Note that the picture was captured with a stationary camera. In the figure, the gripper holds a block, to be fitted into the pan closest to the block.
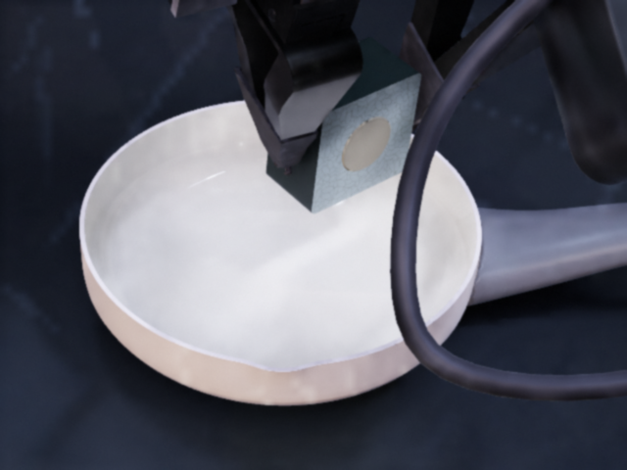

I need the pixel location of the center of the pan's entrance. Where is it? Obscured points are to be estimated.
(277, 220)

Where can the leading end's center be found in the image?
(335, 173)

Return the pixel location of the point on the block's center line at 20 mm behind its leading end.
(343, 120)

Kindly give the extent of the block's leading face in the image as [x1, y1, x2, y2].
[265, 134, 404, 215]

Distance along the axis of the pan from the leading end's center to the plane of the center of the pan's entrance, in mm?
4.2 mm

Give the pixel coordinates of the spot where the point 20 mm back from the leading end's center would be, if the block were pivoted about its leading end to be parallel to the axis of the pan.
(339, 119)

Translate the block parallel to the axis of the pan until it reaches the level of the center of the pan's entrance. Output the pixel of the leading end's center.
(334, 184)

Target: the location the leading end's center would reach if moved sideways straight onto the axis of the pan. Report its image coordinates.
(278, 209)

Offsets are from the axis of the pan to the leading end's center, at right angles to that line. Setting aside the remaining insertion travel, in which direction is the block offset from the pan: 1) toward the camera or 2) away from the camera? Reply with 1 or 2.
2

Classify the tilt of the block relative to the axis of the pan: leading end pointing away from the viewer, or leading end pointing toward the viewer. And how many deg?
Away, 1°

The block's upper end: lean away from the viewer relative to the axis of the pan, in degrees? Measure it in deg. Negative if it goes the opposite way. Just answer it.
-1

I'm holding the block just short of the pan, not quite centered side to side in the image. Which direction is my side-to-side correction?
Leftward.

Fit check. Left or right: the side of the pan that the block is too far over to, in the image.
Right

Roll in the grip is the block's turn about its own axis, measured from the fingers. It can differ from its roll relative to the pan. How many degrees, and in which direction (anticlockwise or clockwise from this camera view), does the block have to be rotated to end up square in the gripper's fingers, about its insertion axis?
9°, clockwise

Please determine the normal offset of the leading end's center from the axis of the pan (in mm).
24.0 mm
